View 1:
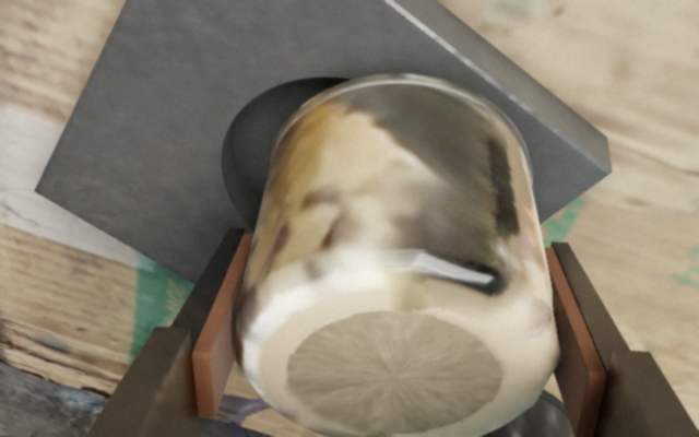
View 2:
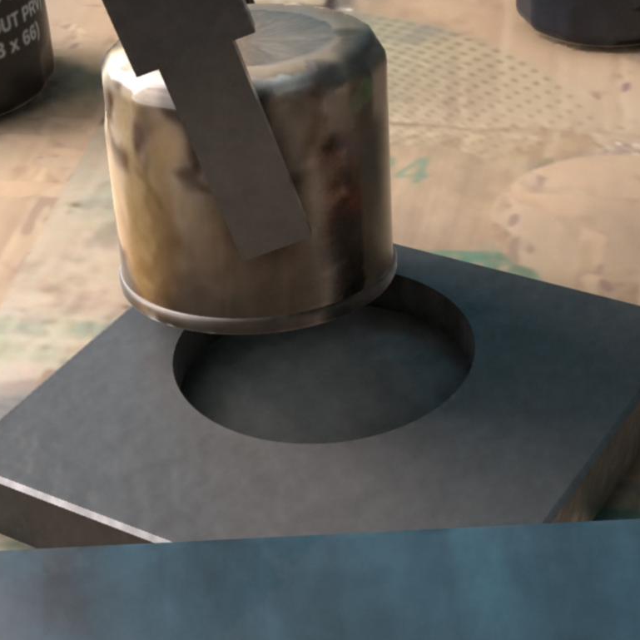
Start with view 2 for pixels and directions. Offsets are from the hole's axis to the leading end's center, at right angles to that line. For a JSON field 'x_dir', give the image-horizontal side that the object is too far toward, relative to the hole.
left
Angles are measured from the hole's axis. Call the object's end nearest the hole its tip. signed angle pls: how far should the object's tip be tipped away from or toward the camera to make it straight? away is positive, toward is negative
+7°
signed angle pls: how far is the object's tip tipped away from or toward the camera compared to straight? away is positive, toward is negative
-7°
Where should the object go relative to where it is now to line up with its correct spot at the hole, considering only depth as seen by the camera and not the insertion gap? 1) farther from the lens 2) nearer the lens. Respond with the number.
2
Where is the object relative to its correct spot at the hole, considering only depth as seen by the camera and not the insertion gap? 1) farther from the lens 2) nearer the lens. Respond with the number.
1
